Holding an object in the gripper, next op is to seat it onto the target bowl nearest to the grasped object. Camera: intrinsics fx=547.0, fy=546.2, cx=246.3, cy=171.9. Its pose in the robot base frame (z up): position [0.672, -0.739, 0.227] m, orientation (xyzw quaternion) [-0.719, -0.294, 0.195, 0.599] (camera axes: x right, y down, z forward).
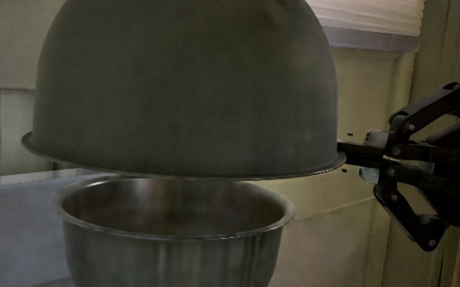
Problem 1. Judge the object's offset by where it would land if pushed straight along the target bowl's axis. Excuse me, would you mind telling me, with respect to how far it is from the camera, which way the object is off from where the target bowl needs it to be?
Too near the camera

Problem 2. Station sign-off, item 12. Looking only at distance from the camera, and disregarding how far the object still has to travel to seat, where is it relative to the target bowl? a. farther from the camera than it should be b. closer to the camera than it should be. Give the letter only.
b

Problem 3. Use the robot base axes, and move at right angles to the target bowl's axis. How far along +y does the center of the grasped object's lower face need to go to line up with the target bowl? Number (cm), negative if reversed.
+0.79

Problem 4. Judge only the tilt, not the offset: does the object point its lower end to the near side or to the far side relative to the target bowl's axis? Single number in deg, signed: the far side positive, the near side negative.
0

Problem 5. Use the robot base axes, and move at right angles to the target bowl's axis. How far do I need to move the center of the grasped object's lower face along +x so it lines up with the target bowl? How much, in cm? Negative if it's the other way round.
-1.88

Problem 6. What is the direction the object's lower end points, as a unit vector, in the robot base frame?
[-0.01, 0.01, -1.00]

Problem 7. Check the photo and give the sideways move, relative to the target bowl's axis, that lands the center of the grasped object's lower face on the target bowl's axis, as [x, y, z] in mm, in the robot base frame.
[-18.8, 7.9, 0.0]

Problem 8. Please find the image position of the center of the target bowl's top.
x=176, y=198

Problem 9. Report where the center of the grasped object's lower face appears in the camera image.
x=188, y=144

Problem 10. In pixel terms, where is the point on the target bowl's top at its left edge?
x=52, y=193

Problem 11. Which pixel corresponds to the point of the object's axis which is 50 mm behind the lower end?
x=192, y=71

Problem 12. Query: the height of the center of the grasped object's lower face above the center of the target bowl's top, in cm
4.46 cm

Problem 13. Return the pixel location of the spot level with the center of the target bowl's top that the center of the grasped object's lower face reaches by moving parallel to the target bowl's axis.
x=185, y=206

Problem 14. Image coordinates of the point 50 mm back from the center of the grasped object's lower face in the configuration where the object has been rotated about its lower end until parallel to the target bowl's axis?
x=192, y=71
